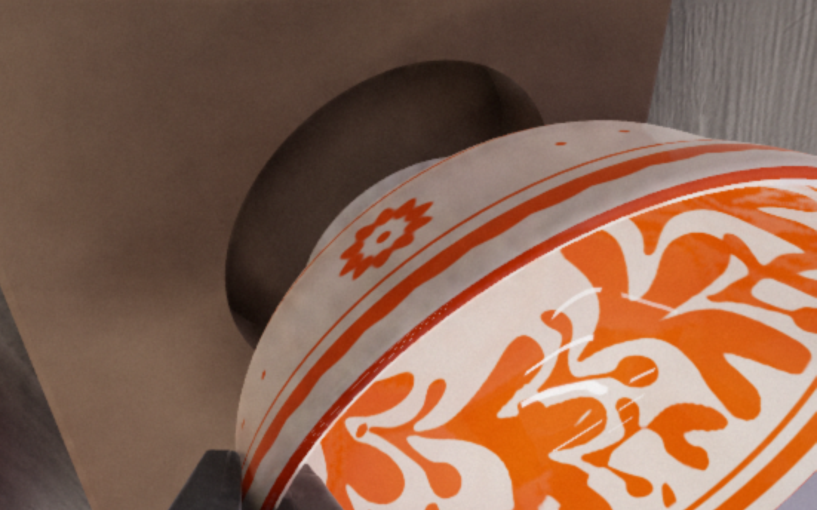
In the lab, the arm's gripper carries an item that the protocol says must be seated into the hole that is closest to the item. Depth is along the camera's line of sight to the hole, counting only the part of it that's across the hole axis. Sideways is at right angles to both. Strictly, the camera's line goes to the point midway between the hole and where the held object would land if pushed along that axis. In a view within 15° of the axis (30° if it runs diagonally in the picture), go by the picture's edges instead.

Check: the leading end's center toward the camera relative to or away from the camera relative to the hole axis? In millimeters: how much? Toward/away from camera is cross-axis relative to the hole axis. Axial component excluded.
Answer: away, 6.7 mm

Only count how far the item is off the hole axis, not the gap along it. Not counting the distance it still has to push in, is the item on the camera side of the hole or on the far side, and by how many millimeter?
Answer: On the far side, 6.7 mm.

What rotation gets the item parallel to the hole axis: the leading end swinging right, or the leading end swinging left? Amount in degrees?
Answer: left, 4 degrees
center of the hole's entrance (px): (394, 236)
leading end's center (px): (415, 265)
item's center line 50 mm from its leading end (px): (555, 447)
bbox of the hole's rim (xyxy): [225, 60, 549, 376]
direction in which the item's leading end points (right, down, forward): [-0.33, -0.65, 0.68]
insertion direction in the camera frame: [-0.39, -0.61, 0.69]
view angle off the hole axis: 46 degrees
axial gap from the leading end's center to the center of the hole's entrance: 3.6 mm
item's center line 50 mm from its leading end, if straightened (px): (573, 435)
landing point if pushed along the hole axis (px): (406, 255)
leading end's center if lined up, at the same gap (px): (403, 245)
